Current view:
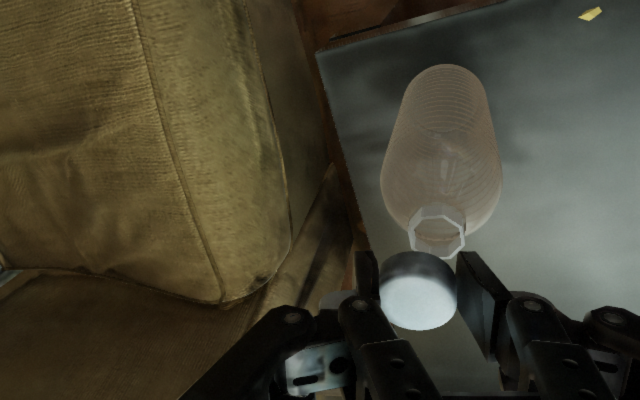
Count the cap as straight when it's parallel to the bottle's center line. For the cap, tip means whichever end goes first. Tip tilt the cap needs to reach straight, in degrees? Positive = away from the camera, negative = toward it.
+4°

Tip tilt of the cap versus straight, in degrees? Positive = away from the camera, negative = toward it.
-4°

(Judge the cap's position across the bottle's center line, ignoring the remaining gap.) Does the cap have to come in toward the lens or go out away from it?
in

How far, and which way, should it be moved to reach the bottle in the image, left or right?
7.0 mm right
